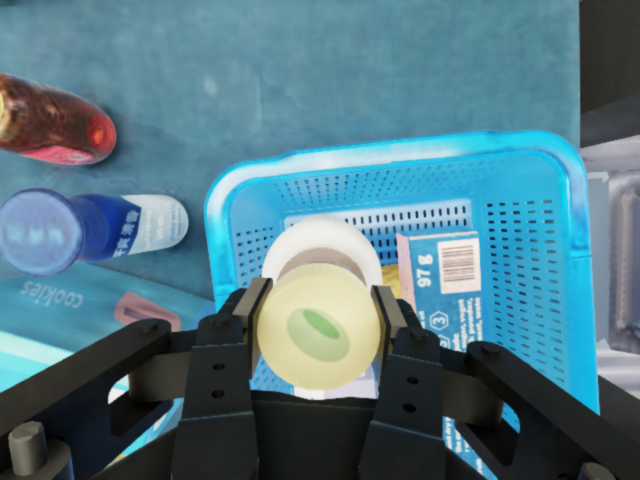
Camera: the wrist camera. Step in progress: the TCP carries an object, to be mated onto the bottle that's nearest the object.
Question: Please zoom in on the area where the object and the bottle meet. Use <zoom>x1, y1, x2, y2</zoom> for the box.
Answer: <zoom>240, 220, 430, 410</zoom>
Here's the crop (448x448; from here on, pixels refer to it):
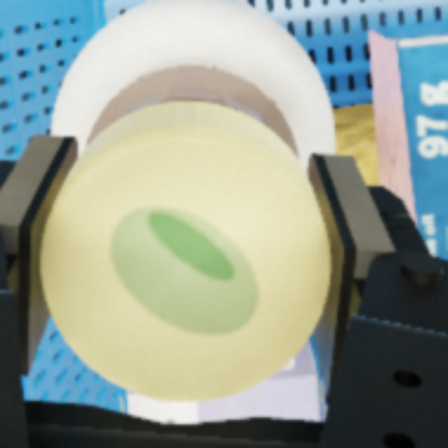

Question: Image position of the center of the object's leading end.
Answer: (188, 224)

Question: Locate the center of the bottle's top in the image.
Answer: (190, 193)

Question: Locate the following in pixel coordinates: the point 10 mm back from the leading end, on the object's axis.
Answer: (186, 249)

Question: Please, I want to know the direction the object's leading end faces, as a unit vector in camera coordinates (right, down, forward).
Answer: [0.02, -0.17, 0.99]

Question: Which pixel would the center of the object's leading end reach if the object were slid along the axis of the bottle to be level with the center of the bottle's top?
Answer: (189, 196)

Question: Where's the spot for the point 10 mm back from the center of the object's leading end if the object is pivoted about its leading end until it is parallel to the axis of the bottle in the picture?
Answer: (186, 243)

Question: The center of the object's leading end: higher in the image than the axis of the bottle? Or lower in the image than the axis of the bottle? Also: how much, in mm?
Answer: 0.6 mm lower

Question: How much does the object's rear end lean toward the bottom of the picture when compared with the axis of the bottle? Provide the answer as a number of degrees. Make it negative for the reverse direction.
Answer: +5

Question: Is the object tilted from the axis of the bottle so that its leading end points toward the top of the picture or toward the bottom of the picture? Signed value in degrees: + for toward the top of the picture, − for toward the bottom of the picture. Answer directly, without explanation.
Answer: +5

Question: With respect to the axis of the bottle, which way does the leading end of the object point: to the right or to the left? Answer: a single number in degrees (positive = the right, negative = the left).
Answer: +1
